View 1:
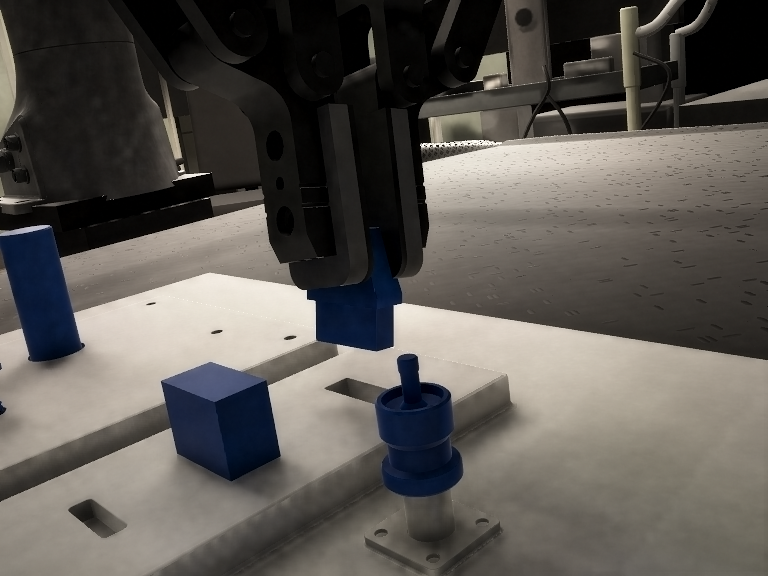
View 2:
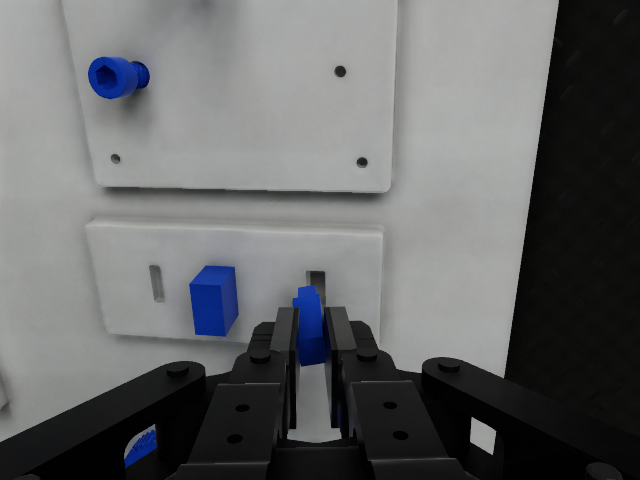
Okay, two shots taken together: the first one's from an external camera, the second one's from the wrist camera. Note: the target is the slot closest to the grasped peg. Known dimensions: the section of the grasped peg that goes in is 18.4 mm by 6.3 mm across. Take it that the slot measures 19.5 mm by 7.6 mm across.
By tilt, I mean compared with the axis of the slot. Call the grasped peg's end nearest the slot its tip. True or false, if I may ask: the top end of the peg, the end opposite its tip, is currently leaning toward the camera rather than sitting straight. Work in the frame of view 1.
False
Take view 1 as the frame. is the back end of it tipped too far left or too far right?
right
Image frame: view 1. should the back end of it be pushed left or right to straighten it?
left
